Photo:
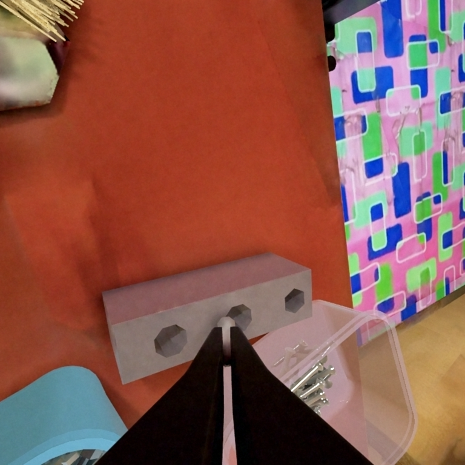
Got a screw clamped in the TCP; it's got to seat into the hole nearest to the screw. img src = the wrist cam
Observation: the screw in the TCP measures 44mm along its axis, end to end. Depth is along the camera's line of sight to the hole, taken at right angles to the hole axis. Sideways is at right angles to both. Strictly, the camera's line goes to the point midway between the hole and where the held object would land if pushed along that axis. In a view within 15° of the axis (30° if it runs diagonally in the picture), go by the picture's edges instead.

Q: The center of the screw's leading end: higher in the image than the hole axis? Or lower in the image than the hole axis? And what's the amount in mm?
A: Lower, 5 mm
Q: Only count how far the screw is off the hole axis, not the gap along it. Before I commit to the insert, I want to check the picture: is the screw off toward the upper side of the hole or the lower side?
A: It's off toward the lower side in the picture.
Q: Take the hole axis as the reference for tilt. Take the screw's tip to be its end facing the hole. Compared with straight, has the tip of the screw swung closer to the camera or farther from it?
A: farther
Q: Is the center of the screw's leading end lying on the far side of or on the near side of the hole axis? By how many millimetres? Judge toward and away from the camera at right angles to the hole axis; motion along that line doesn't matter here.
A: Near side, 5 mm
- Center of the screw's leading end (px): x=226, y=325
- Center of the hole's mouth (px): x=238, y=319
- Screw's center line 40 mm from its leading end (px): x=226, y=359
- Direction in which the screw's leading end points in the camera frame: [-0.02, 0.02, 1.00]
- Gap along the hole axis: 3 mm
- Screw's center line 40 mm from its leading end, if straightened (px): x=280, y=377
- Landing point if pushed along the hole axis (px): x=223, y=322
